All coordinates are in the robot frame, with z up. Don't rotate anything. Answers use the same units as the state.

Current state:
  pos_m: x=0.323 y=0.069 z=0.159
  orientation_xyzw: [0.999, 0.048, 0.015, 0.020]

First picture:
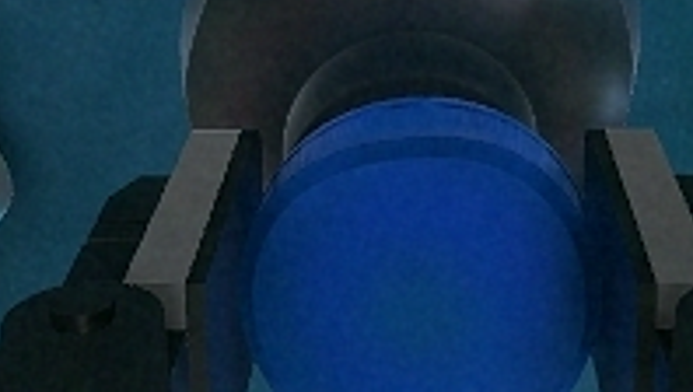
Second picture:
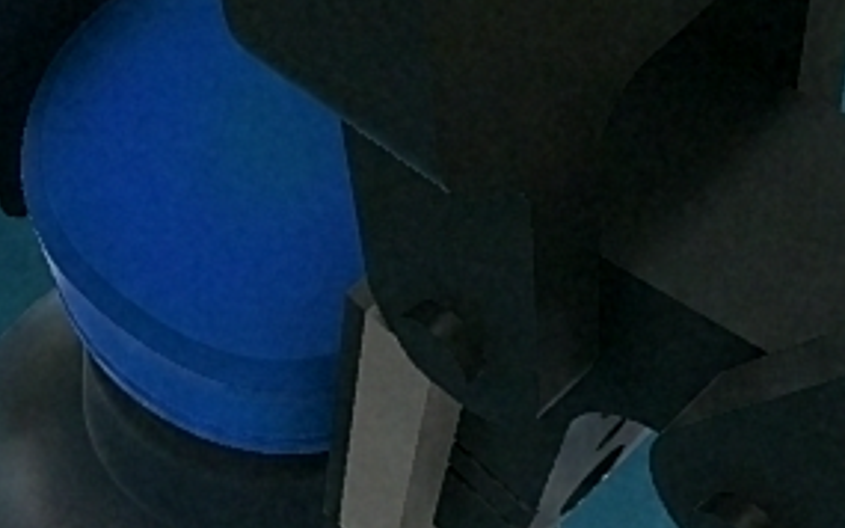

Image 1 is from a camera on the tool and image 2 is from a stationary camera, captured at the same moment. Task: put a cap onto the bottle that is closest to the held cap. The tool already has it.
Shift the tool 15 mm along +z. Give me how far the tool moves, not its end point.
x=0.000 y=0.000 z=0.015

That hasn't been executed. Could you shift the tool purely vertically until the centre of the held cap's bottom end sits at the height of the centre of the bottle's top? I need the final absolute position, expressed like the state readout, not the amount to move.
x=0.323 y=0.069 z=0.154
